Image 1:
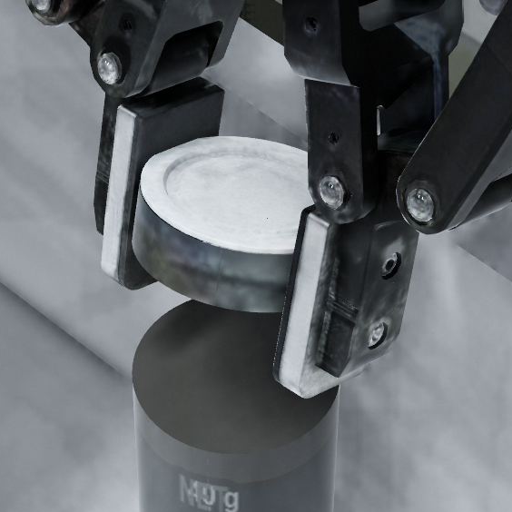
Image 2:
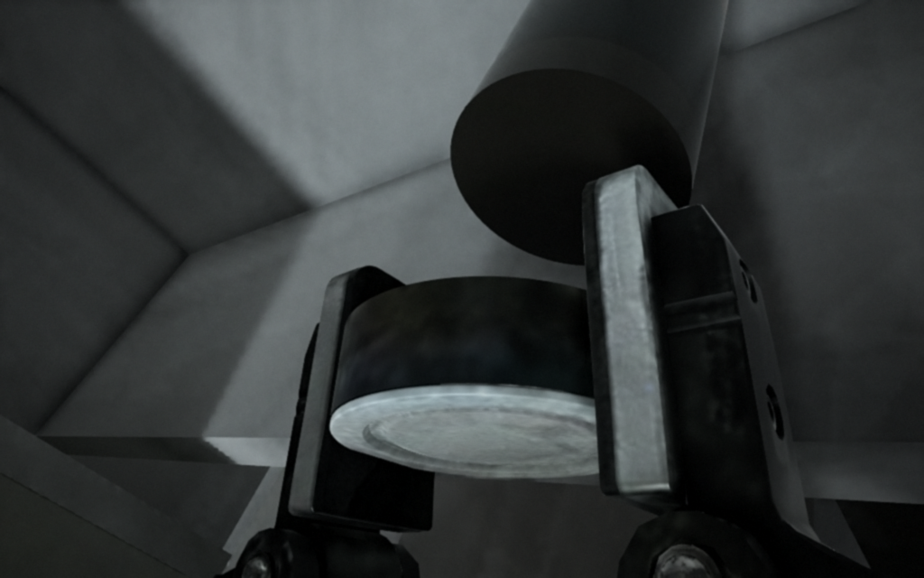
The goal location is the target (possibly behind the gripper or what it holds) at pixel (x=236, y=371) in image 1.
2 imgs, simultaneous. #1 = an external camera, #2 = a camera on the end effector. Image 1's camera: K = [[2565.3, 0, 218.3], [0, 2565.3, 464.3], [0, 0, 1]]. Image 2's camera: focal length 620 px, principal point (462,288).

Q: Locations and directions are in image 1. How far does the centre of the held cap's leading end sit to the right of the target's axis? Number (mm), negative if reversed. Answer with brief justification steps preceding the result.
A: Leading end at (242,252), target at (236,371)
Gap along the axis ≈ 34.6 mm
Pushed straight on, it lands at (241,372)
Its miss has a component of 5.4 px right
Scale that way ≈ 5.21 px/mm
Offset = 5.4 / 5.21 = 1.0 mm
So: 1.0
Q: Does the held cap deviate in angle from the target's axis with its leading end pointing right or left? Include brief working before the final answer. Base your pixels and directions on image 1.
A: Leading end at (242,252)
10 mm back along its center line: (250,204)
If it were straight, that would be at (242,215)
The difference has a component of 7.6 px right
At about 5.6 px/mm, that's 7.6 / 5.6 = 1.4 mm
Its back end leans asin(1.4 / 10) = 8° that way, so its leading end points left
So: left
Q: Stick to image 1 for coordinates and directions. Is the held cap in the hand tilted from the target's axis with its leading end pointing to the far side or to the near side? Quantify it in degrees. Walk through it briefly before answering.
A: If it were straight, the held cap would be seen about 41° from end-on
It's seen about 60° from end-on
Its back end leans 60 - 41 = 19° to the far side, so its leading end points to the near side
So: near side, 19°
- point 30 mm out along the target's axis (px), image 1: (236,268)
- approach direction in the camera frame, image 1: [0.00, 0.60, 0.80]
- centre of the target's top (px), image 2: (563,180)
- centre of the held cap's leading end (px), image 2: (495,348)
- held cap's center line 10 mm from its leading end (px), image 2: (493,422)
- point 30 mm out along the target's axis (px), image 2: (509,319)
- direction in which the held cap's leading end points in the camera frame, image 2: [0.06, -0.89, 0.46]
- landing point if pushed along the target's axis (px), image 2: (560,184)
